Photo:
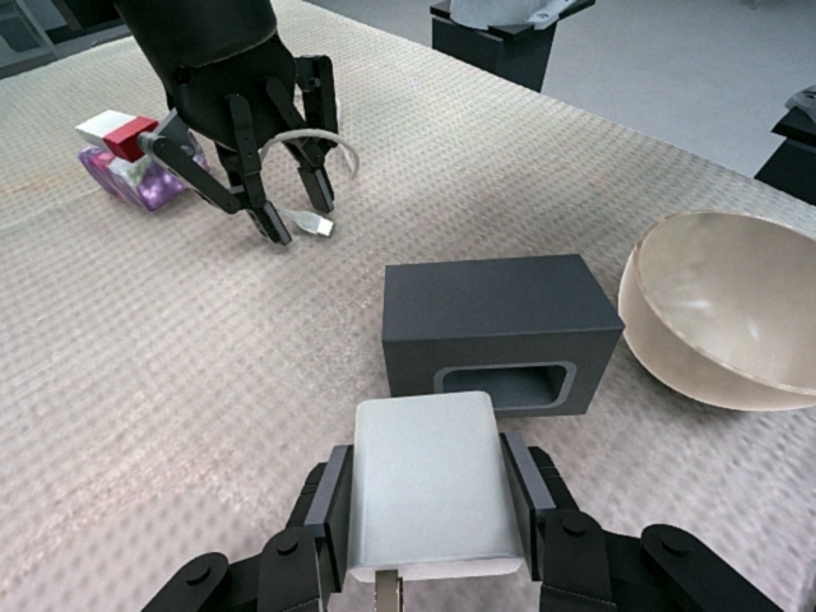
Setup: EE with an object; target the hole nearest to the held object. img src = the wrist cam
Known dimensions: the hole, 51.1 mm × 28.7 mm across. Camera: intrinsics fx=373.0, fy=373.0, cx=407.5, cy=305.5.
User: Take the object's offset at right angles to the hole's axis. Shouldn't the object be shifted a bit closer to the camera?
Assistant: No
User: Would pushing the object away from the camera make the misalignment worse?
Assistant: No
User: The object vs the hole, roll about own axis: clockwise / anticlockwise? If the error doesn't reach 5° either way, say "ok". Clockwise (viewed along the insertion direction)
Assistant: ok
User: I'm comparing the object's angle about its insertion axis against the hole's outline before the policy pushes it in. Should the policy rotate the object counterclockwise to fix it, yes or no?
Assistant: No.
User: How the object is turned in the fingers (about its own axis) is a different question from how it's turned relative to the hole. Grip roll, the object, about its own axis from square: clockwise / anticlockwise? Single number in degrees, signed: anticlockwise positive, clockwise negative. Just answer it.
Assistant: -1
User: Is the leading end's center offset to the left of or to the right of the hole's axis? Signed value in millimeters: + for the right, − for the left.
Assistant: -32.7
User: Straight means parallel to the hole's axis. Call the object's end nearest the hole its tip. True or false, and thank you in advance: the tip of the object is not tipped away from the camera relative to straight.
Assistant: True
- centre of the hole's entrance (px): (502, 388)
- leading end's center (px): (424, 412)
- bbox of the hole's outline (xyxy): [442, 364, 569, 410]
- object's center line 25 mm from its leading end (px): (429, 480)
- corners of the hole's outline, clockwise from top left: (442, 370), (569, 364), (555, 404), (442, 410)
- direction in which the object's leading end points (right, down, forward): [-0.04, -0.72, 0.70]
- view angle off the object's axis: 62°
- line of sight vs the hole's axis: 56°
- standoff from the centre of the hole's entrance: 15.2 mm
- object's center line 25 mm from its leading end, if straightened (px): (427, 477)
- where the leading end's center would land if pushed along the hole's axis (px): (422, 381)
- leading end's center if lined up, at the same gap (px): (510, 420)
